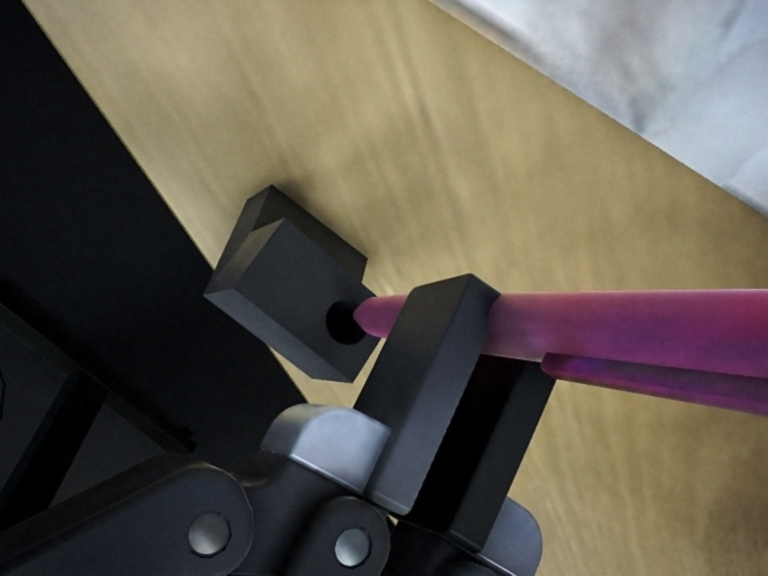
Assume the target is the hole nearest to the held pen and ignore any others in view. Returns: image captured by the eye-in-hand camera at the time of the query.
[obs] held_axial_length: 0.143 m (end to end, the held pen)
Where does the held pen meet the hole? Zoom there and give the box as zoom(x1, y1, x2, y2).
zoom(320, 240, 460, 380)
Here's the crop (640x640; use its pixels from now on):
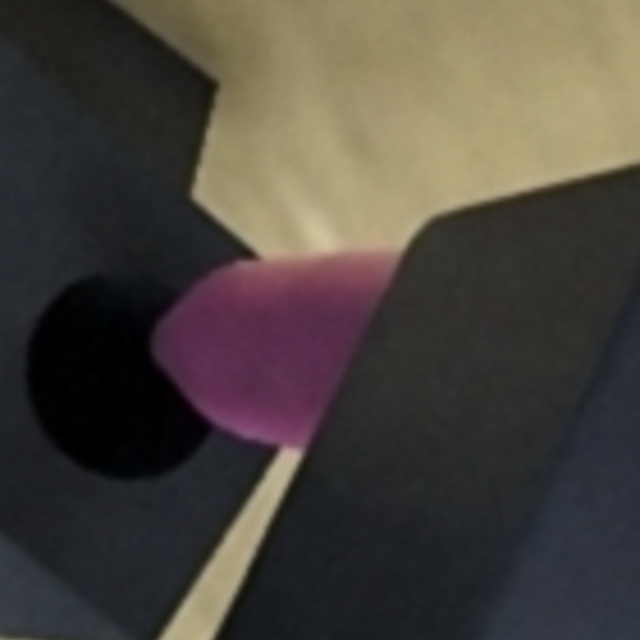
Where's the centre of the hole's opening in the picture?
(125, 375)
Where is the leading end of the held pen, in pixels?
(174, 344)
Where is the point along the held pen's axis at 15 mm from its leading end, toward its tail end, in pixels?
(272, 350)
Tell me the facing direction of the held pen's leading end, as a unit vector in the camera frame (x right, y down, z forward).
[-0.37, 0.01, 0.93]
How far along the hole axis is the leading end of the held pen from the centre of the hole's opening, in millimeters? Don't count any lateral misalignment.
2 mm
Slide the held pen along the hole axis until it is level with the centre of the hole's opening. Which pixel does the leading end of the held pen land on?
(158, 345)
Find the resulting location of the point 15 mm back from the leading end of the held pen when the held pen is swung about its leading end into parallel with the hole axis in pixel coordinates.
(302, 334)
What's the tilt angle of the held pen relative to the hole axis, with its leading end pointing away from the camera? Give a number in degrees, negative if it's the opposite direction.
7
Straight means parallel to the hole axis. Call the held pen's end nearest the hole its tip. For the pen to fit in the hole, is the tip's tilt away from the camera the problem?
Yes
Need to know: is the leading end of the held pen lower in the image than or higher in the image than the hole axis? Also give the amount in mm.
2 mm higher
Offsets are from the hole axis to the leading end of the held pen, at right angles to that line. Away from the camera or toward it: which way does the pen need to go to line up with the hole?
toward
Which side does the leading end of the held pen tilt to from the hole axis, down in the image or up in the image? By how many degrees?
3° up
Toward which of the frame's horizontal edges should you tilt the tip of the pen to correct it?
Toward the bottom edge
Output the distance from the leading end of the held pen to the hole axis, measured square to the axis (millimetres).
3
